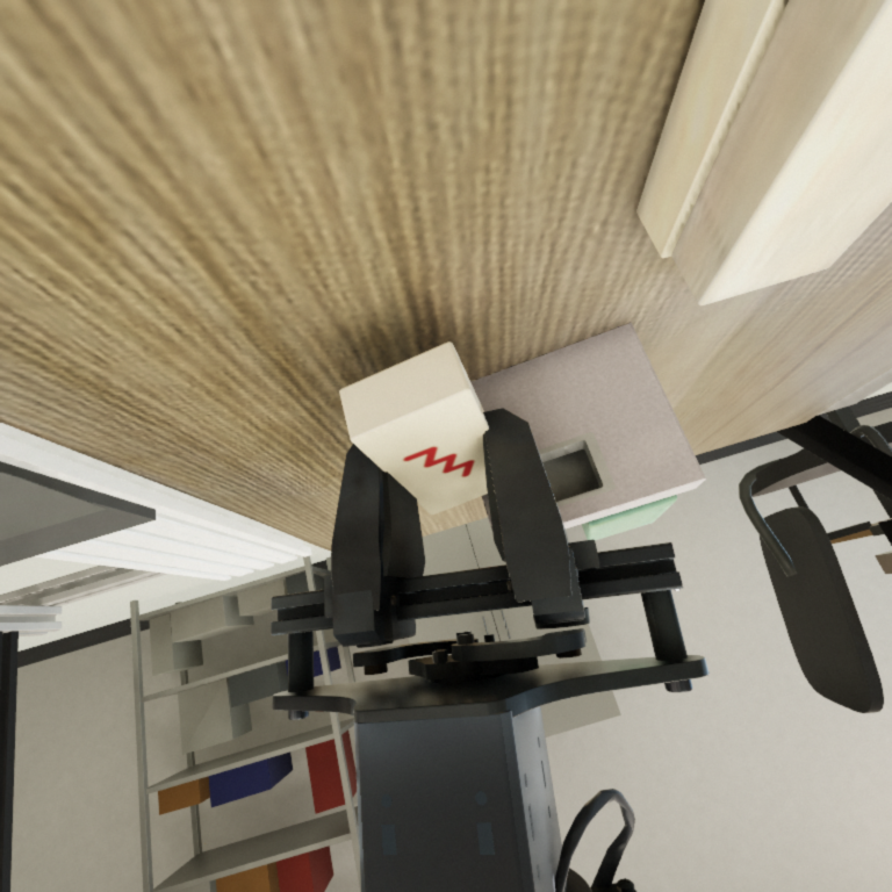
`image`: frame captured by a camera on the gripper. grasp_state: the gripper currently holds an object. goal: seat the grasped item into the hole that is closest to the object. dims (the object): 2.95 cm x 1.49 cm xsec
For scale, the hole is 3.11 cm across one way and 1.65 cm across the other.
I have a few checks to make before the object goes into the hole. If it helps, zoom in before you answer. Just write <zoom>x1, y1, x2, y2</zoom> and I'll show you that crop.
<zoom>260, 160, 700, 600</zoom>
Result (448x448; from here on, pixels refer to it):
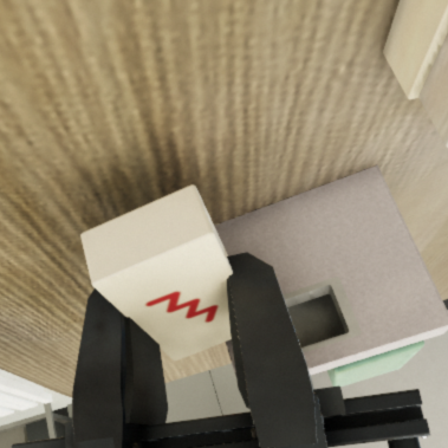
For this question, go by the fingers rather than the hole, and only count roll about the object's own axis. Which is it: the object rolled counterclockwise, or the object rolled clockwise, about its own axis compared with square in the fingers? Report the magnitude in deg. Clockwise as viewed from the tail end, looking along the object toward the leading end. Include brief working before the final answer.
Across its leading end, its midline runs from (168, 342) to (251, 308)
Square in the fingers, that would run from (166, 333) to (254, 317)
So it's rolled about 13° counterclockwise
So: Counterclockwise, 13°
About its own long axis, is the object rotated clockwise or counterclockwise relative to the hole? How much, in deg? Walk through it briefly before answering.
Across its leading end, its midline runs from (168, 342) to (251, 308)
Matched to the hole, that would run from (167, 339) to (252, 311)
So it's rolled about 4° counterclockwise
So: Counterclockwise, 4°
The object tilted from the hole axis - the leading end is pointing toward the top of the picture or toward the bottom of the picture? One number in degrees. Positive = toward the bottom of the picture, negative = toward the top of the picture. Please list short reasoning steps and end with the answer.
Leading end at (209, 325)
50 mm back along its center line: (159, 254)
If it were straight, that would be at (164, 279)
The difference has a component of 26.9 px toward the top of the picture
At about 4.01 px/mm, that's 26.9 / 4.01 = 6.7 mm
Its tail end leans asin(6.7 / 50) = 8° that way, so its leading end points toward the bottom of the picture
So: 8
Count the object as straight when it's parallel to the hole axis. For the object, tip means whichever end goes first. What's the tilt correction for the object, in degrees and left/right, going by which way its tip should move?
2° left
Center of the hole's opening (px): (292, 323)
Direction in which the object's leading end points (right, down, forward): [0.27, 0.40, 0.87]
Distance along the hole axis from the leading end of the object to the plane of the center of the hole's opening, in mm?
Unclear from nearly end-on: about 0 to 8 mm. A side view would settle it.
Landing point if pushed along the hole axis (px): (211, 327)
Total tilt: 8°
